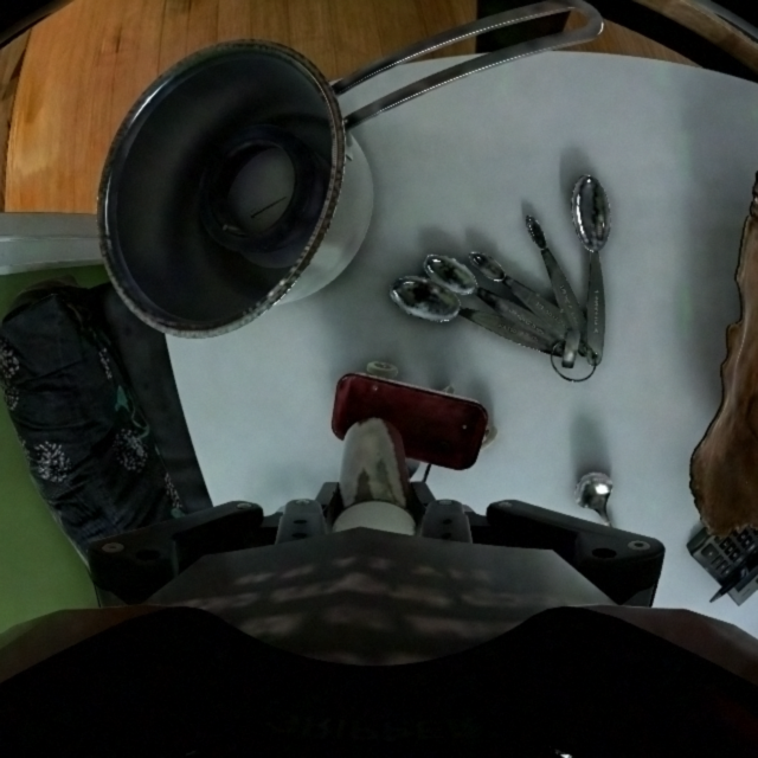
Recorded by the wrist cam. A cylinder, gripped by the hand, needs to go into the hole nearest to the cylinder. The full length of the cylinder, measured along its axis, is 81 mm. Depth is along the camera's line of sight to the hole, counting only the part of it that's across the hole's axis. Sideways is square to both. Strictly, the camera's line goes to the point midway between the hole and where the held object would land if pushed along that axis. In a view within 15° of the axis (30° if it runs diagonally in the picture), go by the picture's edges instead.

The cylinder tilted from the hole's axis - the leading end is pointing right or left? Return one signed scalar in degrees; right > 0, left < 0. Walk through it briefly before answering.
Leading end at [373, 444]
50 mm back along its center line: [374, 492]
If it were straight, that would be at [346, 492]
The difference has a component of 24.8 px right
At about 2.28 px/mm, that's 24.8 / 2.28 = 10.9 mm
Its back end leans asin(10.9 / 50) = 13° that way, so its leading end points left
=> -13
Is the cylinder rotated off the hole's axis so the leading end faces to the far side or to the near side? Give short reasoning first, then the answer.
Leading end at [373, 444]
50 mm back along its center line: [374, 492]
If it were straight, that would be at [346, 492]
The difference has a component of 9.6 px to the near side
At about 1.82 px/mm, that's 9.6 / 1.82 = 5.3 mm
Its back end leans asin(5.3 / 50) = 6° that way, so its leading end points to the far side
=> far side
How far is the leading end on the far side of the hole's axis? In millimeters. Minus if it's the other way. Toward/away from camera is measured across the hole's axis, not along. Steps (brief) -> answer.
Leading end at [373, 444], hole at [406, 424]
Gap along the axis ≈ 34.2 mm
Pushed straight in, it lands at [385, 422]
Its miss has a component of 7.6 px to the far side
Scale that way ≈ 1.43 px/mm
Offset = 7.6 / 1.43 = 5.3 mm
=> 5.3
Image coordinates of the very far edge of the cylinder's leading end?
[362, 468]
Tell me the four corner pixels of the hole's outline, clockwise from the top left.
[341, 373], [488, 409], [470, 471], [332, 436]
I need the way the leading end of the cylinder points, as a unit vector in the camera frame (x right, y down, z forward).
[-0.02, -0.26, 0.97]
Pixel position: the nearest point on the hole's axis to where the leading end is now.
[397, 447]
